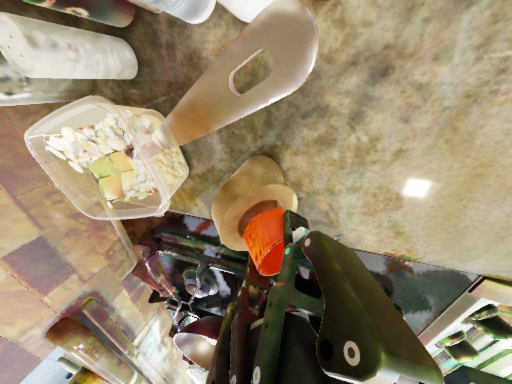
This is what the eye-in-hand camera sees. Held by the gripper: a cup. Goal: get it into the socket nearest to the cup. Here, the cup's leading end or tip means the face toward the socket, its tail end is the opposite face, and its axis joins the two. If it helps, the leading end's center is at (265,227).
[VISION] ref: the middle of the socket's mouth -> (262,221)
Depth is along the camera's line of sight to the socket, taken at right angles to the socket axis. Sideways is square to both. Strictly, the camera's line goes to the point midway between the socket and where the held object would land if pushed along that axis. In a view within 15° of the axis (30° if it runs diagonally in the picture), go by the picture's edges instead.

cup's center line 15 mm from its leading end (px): (273,238)
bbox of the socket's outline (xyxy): [237, 199, 284, 240]
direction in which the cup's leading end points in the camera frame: [-0.45, -0.55, 0.70]
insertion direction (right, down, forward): [-0.44, -0.54, 0.72]
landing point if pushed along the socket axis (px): (262,222)
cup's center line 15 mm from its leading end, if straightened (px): (273,238)
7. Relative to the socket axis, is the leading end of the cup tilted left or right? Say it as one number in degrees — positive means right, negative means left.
0
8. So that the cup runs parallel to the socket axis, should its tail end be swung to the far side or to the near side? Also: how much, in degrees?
1 degree to the near side
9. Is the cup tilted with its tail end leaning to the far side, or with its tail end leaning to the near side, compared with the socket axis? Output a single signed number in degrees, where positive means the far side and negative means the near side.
+1
